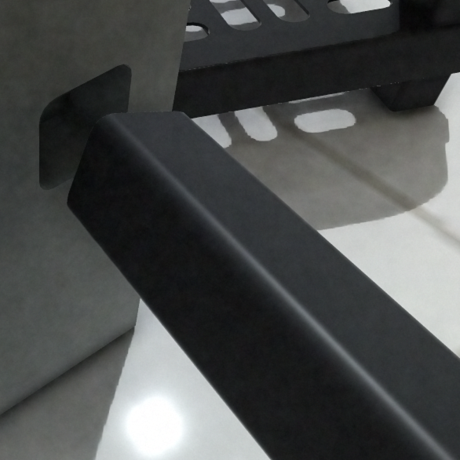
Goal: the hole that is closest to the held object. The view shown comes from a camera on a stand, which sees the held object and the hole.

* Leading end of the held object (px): (124, 161)
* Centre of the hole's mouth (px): (84, 129)
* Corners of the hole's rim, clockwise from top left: (39, 106), (133, 57), (123, 148), (39, 196)
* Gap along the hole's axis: 14.5 mm
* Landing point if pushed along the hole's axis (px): (77, 124)
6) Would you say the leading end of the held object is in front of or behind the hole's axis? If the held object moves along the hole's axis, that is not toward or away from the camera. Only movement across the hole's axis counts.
In front
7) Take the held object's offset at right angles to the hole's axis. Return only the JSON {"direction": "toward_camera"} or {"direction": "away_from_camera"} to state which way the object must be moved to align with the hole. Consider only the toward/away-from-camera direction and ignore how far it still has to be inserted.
{"direction": "away_from_camera"}
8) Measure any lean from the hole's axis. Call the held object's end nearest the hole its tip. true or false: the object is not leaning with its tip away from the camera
false
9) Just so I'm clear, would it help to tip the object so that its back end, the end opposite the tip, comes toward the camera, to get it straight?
No
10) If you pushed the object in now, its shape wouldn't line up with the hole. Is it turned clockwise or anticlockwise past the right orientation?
It's turned clockwise past it.
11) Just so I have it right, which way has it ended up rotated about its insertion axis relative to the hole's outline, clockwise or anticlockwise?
Clockwise
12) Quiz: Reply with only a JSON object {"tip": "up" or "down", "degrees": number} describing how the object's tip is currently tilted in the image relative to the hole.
{"tip": "up", "degrees": 7}
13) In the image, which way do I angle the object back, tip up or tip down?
Tip down
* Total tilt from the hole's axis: 12°
